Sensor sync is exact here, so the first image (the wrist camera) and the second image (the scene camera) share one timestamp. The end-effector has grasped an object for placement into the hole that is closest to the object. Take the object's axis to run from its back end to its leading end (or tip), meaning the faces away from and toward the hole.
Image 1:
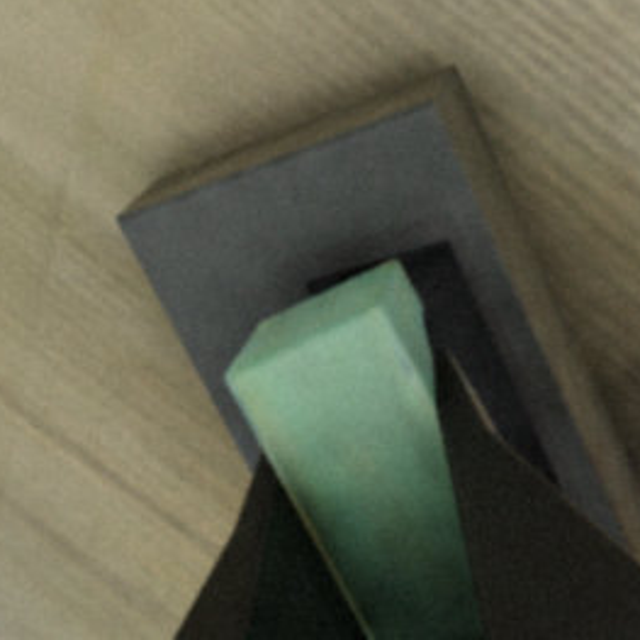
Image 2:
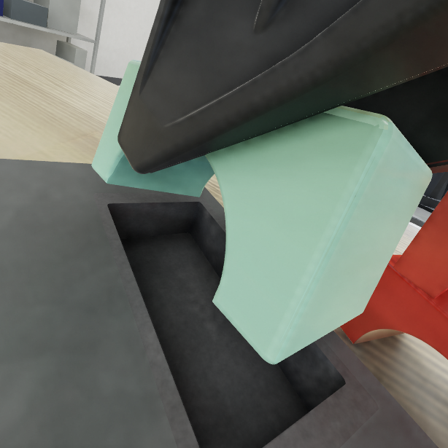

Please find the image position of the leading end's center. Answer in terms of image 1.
(403,430)
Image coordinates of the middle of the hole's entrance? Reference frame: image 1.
(437,396)
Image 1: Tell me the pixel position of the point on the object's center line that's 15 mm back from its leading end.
(394,465)
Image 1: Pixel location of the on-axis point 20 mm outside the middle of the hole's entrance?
(416,457)
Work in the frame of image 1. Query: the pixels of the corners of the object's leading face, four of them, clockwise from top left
(259,322), (397,255), (551,541), (409,593)
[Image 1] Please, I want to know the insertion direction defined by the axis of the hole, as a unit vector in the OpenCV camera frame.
[0.35, -0.39, 0.85]
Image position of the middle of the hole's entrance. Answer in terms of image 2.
(203,275)
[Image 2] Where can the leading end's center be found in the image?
(203,228)
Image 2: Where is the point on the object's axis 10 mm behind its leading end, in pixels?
(220,186)
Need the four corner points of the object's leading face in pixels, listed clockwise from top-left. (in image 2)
(89,166), (181,183), (362,316), (270,372)
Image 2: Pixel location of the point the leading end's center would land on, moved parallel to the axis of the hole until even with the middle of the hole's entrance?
(186,273)
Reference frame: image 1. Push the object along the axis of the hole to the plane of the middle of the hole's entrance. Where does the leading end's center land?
(417,393)
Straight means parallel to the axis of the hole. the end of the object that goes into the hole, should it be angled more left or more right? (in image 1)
right
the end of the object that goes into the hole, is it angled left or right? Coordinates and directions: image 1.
left
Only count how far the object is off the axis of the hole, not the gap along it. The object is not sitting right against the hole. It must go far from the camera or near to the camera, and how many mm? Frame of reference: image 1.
Near to the camera, by 1.1 mm.
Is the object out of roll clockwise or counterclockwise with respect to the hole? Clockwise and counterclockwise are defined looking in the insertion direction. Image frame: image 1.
counterclockwise
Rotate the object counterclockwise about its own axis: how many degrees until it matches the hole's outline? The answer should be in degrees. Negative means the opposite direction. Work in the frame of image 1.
-6
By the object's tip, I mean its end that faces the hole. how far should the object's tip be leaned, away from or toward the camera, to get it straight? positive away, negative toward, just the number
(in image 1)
-13°
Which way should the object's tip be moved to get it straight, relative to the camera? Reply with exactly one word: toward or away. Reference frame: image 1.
toward
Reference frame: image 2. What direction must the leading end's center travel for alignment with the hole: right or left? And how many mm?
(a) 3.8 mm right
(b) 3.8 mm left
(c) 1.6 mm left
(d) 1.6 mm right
a
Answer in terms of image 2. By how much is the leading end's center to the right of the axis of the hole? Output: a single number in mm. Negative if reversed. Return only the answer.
-3.8
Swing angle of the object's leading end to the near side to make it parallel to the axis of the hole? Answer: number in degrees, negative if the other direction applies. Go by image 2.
-13
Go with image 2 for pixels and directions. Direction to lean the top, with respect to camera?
Toward the camera.
